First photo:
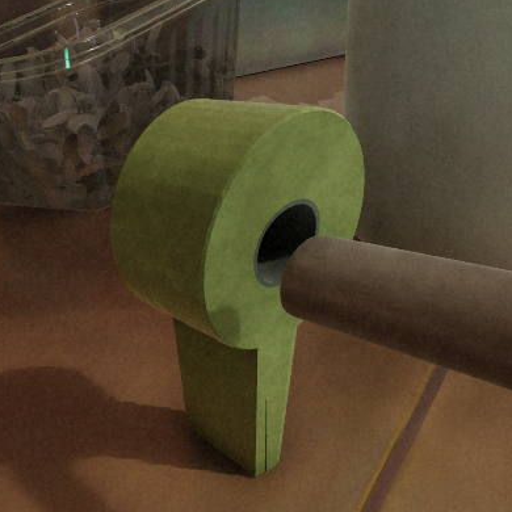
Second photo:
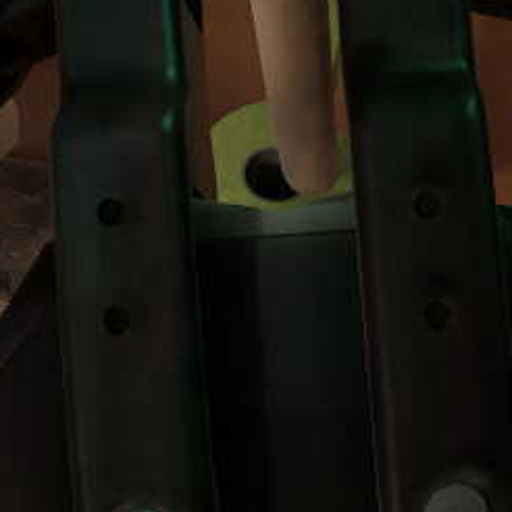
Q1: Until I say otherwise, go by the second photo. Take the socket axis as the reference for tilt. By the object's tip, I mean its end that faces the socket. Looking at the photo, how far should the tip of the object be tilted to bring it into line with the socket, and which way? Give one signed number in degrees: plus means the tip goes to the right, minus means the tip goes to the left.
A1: -4.2°

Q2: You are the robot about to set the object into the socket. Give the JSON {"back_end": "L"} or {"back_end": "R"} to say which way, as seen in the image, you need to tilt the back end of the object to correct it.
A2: {"back_end": "R"}

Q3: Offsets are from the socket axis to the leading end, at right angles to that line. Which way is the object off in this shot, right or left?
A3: It's off to the right.

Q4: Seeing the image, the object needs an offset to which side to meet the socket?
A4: The left

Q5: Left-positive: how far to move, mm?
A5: 8.3 mm

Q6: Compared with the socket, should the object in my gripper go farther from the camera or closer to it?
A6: It should go farther from the camera.

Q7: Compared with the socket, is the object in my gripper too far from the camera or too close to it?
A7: It's too close to the camera.
